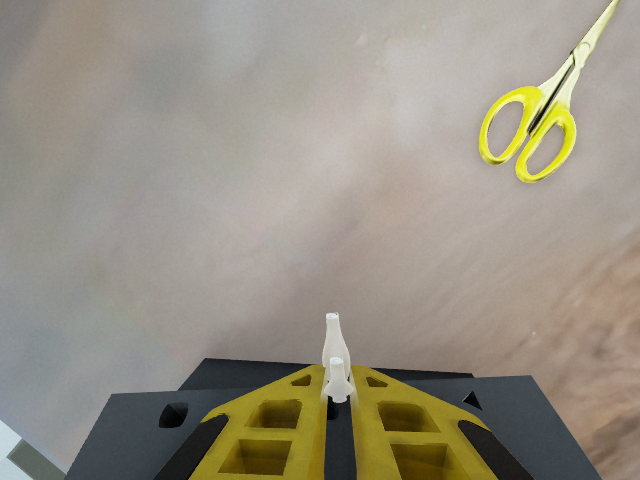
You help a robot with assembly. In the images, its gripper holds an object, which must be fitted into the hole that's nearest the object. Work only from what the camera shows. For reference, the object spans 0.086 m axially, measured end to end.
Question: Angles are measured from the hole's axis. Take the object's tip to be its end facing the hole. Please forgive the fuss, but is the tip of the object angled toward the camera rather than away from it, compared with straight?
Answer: No
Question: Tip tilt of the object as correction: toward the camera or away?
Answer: As correction, the tip should be tilted 13° toward the camera.
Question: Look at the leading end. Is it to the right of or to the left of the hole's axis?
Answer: Right
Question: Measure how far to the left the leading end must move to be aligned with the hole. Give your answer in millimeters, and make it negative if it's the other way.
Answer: 5.5
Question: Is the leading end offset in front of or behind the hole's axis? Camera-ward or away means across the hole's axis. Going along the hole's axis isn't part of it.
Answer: Behind
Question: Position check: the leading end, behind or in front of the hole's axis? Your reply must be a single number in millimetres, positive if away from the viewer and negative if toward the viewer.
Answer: 3.1
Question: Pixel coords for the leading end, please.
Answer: (339, 399)
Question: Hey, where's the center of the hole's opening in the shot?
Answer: (326, 407)
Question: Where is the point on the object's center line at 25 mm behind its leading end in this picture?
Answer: (338, 390)
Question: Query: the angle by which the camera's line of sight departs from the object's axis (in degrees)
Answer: 7
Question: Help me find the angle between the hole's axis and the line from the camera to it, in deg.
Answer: 18
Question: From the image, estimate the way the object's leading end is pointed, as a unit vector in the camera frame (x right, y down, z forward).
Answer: [0.07, 0.64, 0.77]
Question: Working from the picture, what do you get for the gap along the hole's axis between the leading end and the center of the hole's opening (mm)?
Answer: 2.5
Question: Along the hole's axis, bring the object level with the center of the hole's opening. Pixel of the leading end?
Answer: (339, 402)
